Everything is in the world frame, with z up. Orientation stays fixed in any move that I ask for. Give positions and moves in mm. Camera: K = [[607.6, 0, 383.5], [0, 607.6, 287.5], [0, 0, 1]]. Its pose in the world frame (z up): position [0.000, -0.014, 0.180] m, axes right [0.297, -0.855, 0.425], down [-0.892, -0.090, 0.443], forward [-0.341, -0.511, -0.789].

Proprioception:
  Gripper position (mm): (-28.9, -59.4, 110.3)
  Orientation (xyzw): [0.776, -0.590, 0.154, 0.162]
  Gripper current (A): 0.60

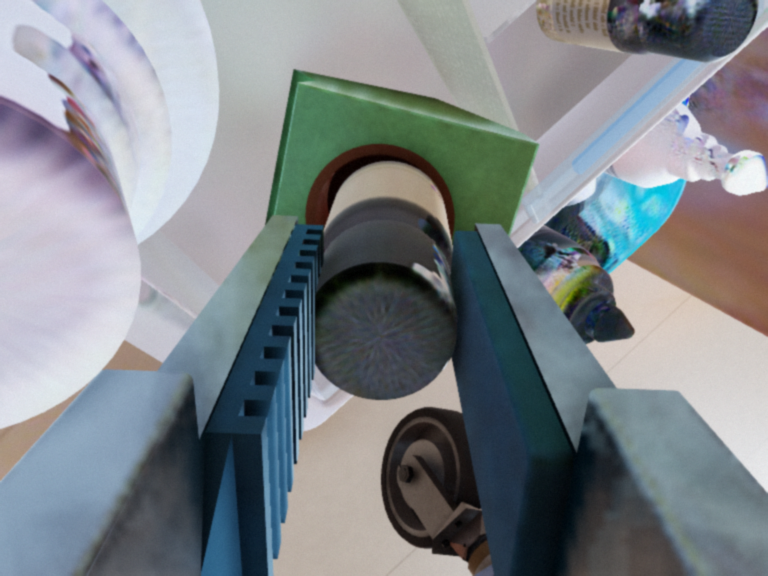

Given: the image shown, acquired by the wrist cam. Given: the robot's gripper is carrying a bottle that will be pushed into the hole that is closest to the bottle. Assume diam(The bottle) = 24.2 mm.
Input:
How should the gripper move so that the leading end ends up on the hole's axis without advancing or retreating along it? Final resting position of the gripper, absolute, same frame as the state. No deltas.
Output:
(-31.1, -58.0, 109.5)

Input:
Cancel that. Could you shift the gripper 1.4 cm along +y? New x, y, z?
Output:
(-28.9, -45.4, 110.3)
